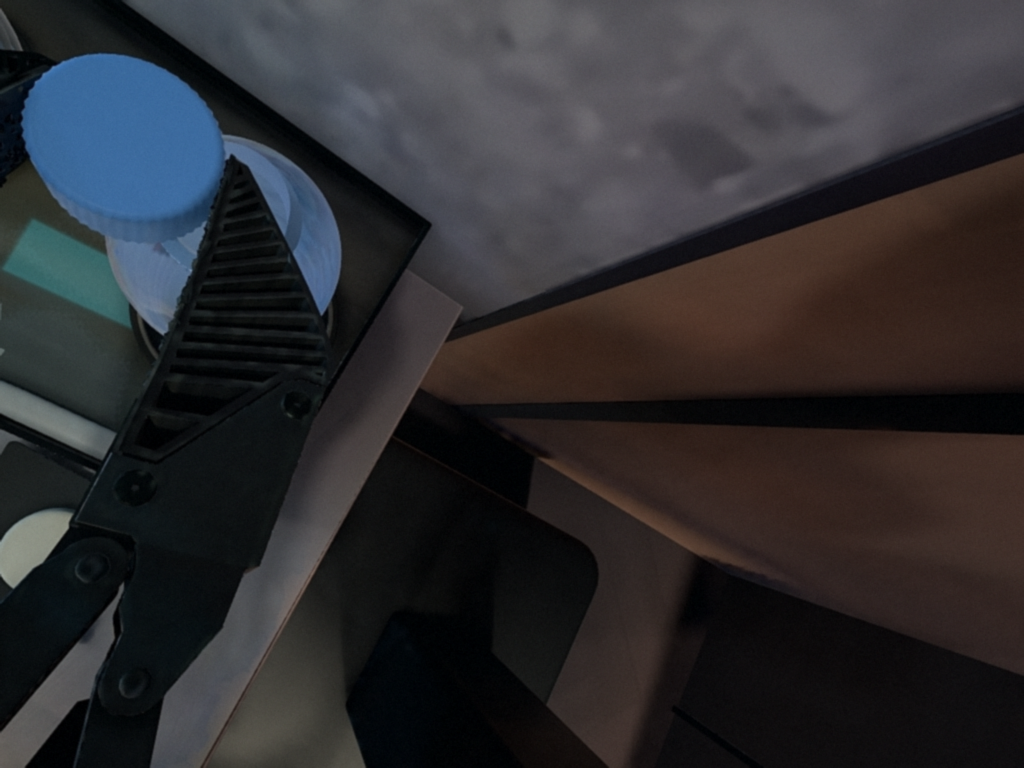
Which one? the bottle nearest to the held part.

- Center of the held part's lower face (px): (136, 167)
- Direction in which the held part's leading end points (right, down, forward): [-0.48, 0.07, 0.88]

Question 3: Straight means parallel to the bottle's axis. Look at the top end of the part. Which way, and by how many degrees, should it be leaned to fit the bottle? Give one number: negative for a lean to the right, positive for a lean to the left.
+4°

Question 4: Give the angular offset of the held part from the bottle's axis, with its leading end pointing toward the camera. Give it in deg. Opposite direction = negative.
1

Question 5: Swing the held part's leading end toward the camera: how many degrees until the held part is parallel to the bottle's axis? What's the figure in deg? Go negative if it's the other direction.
-1
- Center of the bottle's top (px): (228, 198)
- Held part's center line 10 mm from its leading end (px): (131, 145)

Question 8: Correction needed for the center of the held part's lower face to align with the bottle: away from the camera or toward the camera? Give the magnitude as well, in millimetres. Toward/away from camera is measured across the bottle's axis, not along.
5.9 mm toward

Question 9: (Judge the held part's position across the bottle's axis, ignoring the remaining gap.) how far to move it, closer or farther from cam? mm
closer, 5.9 mm
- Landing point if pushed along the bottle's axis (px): (142, 178)
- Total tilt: 4 degrees
